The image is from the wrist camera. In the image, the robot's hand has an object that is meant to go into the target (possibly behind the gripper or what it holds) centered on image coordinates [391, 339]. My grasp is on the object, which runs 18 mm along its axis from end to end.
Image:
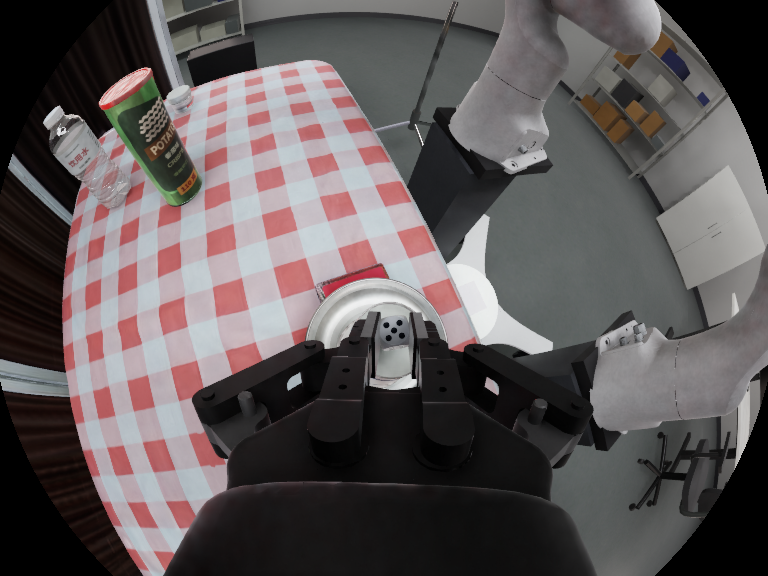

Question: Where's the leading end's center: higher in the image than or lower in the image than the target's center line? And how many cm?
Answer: higher, 0.04 cm
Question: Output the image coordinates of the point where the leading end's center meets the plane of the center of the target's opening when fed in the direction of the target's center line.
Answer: (390, 338)
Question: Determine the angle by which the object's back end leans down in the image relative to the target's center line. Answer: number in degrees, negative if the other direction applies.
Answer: -1
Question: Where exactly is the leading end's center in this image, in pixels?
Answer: (394, 335)
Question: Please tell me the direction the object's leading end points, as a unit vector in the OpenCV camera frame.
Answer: [0.04, 0.34, 0.94]
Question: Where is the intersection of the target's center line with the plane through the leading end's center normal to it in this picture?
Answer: (395, 336)
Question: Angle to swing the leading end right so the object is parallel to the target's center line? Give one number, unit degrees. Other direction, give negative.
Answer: -12
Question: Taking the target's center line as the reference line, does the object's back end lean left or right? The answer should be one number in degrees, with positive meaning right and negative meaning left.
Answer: -12
